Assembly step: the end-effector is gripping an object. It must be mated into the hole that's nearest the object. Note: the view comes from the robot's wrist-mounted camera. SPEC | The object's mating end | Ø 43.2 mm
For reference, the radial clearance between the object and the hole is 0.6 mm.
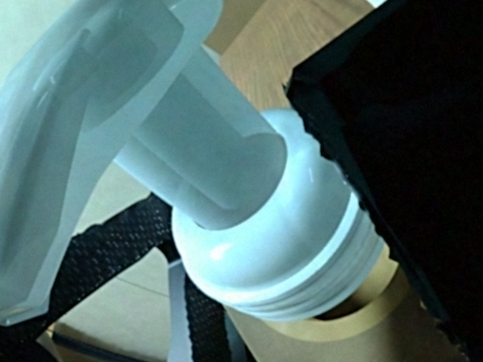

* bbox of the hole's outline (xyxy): [250, 169, 402, 320]
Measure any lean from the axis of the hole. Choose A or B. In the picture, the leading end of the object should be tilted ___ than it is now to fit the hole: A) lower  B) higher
B
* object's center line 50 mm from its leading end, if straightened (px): [128, 102]
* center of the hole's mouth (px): [321, 242]
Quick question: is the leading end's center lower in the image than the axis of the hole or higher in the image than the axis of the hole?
lower
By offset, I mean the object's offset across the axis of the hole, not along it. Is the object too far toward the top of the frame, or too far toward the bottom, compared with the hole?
Too far toward the bottom
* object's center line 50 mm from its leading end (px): [119, 68]
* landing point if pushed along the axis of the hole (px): [330, 248]
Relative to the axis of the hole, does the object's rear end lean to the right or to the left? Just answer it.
left
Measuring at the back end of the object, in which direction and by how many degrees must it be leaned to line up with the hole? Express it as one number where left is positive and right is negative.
-7°
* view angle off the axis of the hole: 24°
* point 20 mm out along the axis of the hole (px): [292, 223]
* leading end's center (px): [296, 226]
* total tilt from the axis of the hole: 13°
